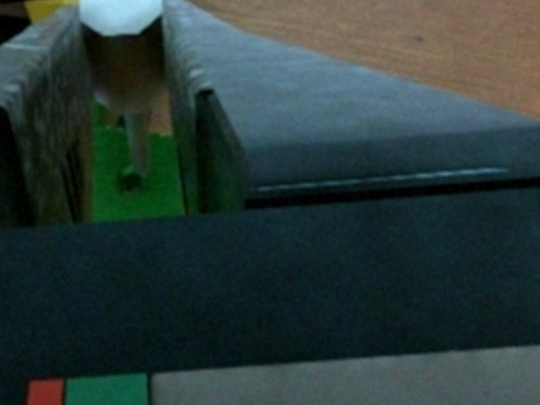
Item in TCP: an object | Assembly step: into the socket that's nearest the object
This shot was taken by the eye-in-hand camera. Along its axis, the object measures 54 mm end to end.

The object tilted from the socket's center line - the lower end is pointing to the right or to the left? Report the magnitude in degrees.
left, 2°

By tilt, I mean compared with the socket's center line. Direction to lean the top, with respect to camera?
Toward the camera.

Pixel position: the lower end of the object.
(142, 172)

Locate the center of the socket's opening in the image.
(132, 182)

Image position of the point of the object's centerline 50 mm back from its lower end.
(122, 21)

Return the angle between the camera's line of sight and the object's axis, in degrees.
32°

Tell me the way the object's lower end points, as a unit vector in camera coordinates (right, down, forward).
[0.07, 0.63, 0.77]

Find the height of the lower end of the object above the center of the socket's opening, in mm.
4.5 mm

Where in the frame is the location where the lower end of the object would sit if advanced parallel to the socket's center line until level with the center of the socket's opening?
(144, 180)

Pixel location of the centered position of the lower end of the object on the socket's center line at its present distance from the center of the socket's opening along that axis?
(130, 174)
